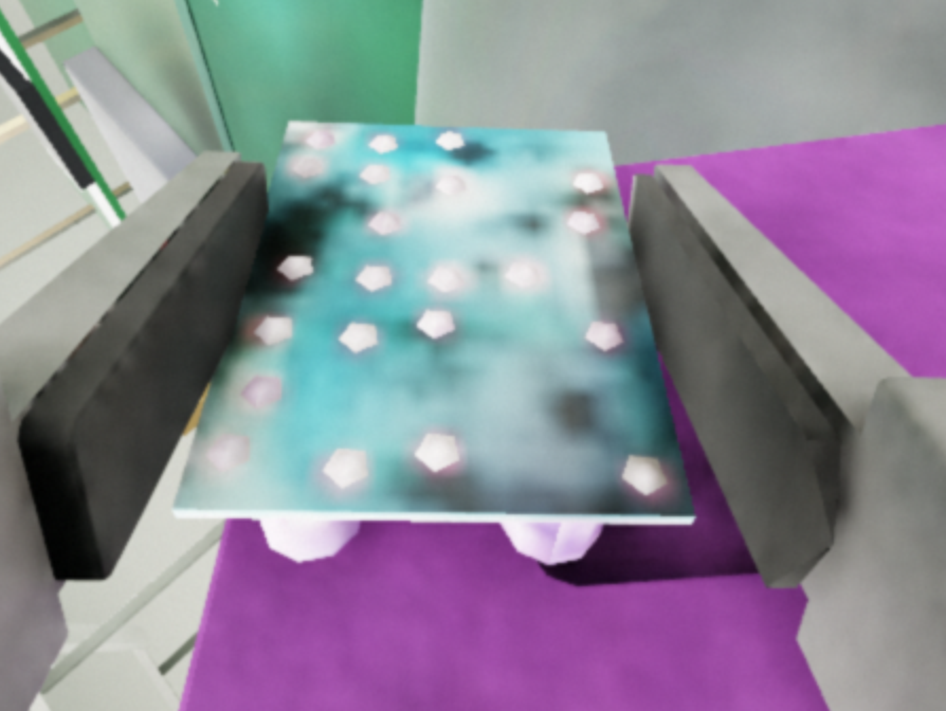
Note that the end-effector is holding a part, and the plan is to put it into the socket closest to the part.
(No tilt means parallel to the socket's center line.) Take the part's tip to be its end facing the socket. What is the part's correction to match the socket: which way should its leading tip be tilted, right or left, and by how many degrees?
Right, 12.2 degrees

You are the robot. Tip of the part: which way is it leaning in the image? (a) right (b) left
b

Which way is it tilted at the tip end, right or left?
left

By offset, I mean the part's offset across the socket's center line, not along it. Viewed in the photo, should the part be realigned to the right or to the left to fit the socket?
Right
